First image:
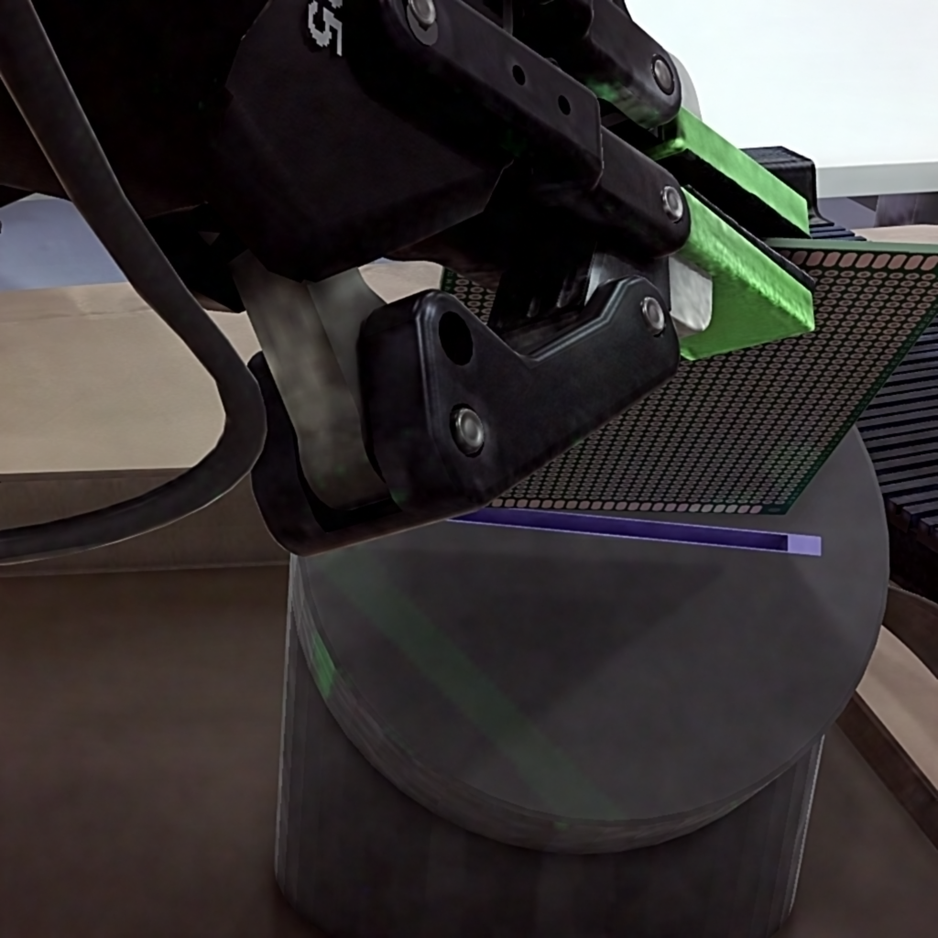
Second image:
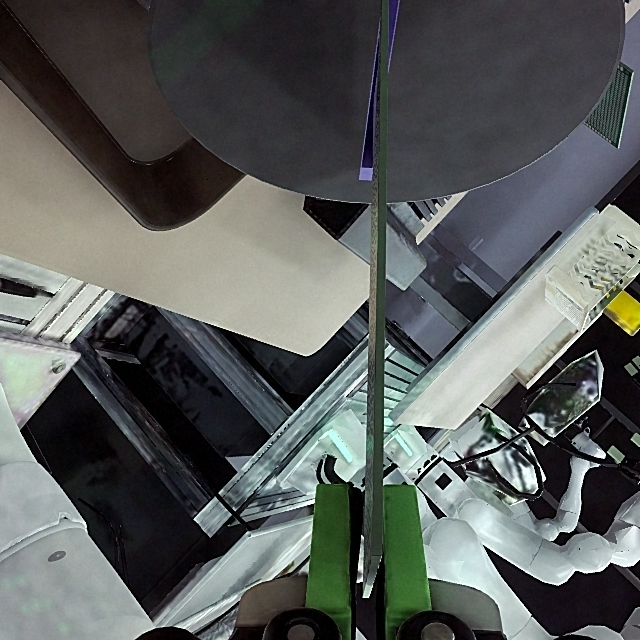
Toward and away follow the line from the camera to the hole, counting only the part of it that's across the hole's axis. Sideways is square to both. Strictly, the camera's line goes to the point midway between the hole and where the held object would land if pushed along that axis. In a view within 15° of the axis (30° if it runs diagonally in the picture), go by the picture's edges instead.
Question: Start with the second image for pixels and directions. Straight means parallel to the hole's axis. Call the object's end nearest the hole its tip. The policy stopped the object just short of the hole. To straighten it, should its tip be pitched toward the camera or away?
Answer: Its tip should be pitched toward the camera.

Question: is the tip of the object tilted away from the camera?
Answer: yes

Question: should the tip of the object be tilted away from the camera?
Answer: no

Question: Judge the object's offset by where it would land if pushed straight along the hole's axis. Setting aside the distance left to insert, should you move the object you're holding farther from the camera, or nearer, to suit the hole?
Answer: Farther

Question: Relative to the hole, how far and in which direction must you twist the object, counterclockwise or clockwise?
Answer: Twist it 4° clockwise.

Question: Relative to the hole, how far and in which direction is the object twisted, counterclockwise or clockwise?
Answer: It's twisted 4° counterclockwise.
